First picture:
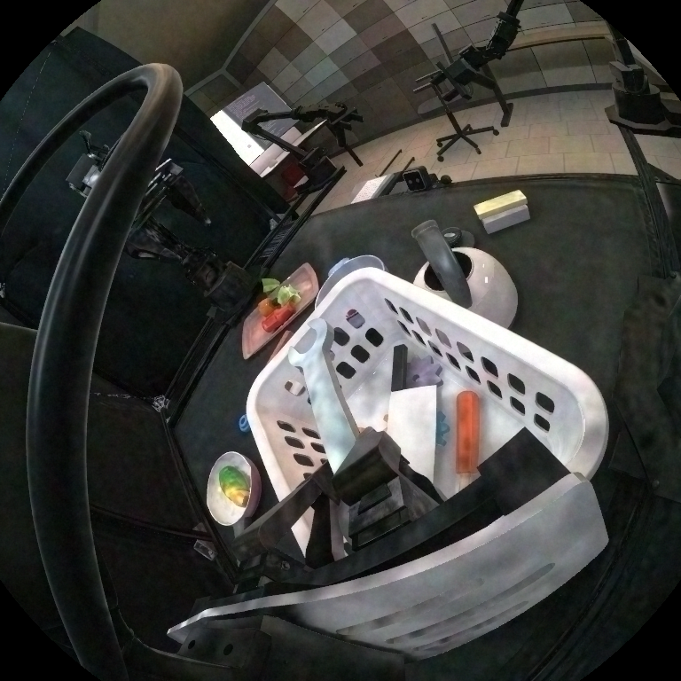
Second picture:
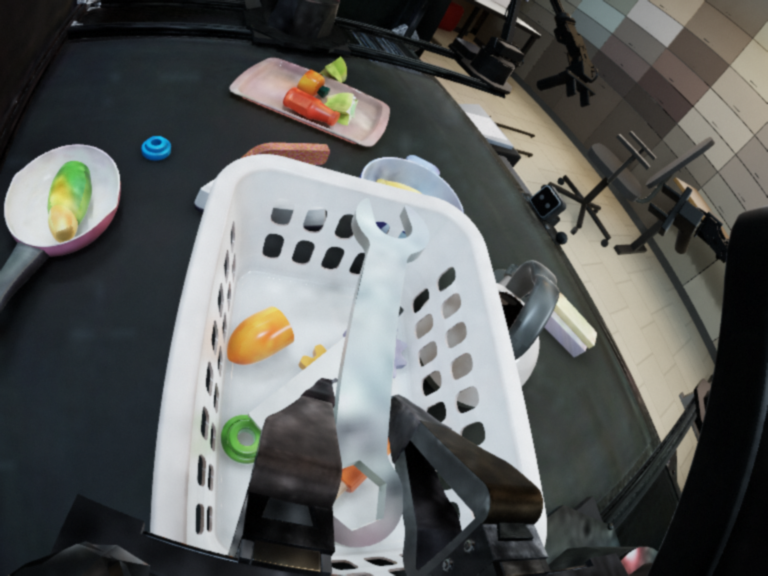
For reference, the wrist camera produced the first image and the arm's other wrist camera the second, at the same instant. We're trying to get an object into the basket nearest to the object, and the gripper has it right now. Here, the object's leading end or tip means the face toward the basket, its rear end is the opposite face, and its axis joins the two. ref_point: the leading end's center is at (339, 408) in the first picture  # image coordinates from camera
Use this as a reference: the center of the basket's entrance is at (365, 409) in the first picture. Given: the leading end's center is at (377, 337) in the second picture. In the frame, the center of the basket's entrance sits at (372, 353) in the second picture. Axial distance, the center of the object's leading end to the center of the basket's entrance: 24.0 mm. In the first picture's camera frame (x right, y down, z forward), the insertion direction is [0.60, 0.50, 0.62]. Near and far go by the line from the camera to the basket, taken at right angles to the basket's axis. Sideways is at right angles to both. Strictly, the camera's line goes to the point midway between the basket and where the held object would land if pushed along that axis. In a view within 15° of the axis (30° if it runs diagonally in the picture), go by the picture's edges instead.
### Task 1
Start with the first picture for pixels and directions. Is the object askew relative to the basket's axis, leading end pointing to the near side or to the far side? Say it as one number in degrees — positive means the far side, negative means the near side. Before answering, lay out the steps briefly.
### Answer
If it were straight, the object would be seen about 44° from end-on
It's seen about 48° from end-on
Its rear end leans 48 - 44 = 4° to the far side, so its leading end points to the near side
Final answer: -4
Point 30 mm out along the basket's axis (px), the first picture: (339, 394)
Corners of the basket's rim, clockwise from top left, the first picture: (357, 273), (600, 412), (369, 631), (251, 397)
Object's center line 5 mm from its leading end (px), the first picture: (334, 406)
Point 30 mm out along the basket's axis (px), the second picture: (396, 328)
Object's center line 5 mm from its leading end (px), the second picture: (380, 332)
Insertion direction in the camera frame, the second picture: [-0.40, 0.53, 0.75]
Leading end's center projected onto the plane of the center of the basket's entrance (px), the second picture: (359, 357)
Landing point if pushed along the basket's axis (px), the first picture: (360, 420)
